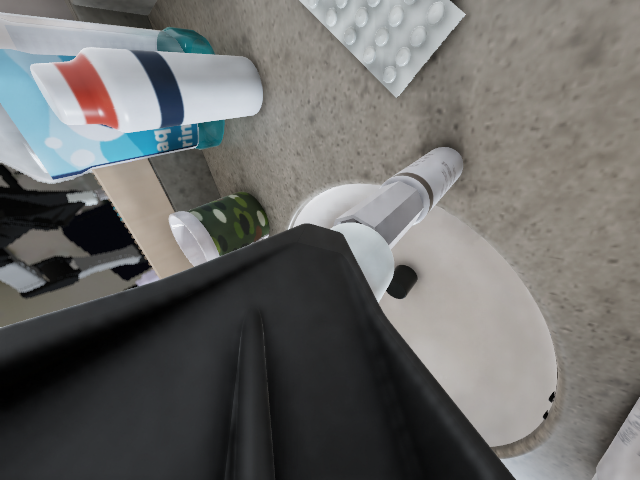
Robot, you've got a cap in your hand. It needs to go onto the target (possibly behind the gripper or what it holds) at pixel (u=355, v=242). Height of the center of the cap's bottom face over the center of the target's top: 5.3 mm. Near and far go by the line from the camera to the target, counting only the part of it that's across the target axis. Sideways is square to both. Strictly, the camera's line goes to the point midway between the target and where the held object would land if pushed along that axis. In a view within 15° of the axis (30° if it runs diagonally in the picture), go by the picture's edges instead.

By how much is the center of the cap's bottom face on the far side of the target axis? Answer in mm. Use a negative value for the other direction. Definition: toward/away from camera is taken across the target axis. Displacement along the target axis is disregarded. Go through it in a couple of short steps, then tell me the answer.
Leading end at [356, 258], target at [355, 242]
Gap along the axis ≈ 5.3 mm
Pushed straight on, it lands at [363, 251]
Its miss has a component of 0.2 px nearer to the camera
Scale that way ≈ 1.8 px/mm
Offset = 0.2 / 1.8 = 0.1 mm
Final answer: -0.1

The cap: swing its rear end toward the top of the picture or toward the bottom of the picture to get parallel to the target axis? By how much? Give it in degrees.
0°

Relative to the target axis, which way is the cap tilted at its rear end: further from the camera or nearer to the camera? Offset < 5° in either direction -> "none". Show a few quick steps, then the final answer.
Leading end at [356, 258]
10 mm back along its center line: [345, 269]
If it were straight, that would be at [341, 272]
The difference has a component of 3.8 px nearer to the camera
At about 1.78 px/mm, that's 3.8 / 1.78 = 2.1 mm
Its rear end leans asin(2.1 / 10) = 12° that way, so its leading end points further from the camera
Final answer: Nearer
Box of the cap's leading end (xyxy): [323, 221, 395, 292]
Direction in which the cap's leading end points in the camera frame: [0.53, -0.34, 0.78]
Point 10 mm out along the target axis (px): [340, 255]
